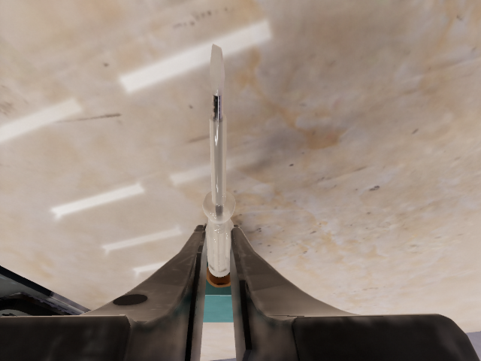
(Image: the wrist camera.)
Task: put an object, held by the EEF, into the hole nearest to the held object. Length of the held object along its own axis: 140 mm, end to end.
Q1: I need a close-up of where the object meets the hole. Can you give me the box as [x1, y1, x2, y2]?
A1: [150, 200, 250, 300]
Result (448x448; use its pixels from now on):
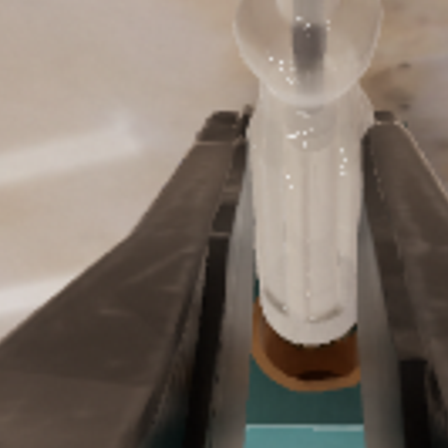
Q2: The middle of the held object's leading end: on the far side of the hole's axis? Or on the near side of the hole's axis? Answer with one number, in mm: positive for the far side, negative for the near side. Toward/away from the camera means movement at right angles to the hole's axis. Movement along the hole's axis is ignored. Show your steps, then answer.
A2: Leading end at (313,310), hole at (316,328)
Gap along the axis ≈ 1.2 mm
Pushed straight in, it lands at (313,314)
Its miss has a component of 13.9 px to the far side
Scale that way ≈ 6.67 px/mm
Offset = 13.9 / 6.67 = 2.1 mm
Answer: 2.1
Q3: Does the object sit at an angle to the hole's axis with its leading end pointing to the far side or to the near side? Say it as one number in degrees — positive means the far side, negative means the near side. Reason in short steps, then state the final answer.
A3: If it were straight, the object would be seen about 27° from end-on
It's seen about 22° from end-on
Its tail end leans 27 - 22 = 5° to the near side, so its leading end points to the far side
Answer: 5
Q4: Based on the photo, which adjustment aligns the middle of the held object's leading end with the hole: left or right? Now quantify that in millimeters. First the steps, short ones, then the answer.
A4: Leading end at (313,310), hole at (316,328)
Gap along the axis ≈ 1.2 mm
Pushed straight in, it lands at (313,314)
Its miss has a component of 2.7 px left
Scale that way ≈ 7.09 px/mm
Offset = 2.7 / 7.09 = 0.4 mm
Answer: right, 0.4 mm
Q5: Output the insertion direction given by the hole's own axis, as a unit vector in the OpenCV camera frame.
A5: [-0.04, 0.70, 0.71]
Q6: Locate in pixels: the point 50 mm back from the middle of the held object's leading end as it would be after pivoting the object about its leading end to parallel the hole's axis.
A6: (306,101)
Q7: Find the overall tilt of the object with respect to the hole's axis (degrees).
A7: 5°
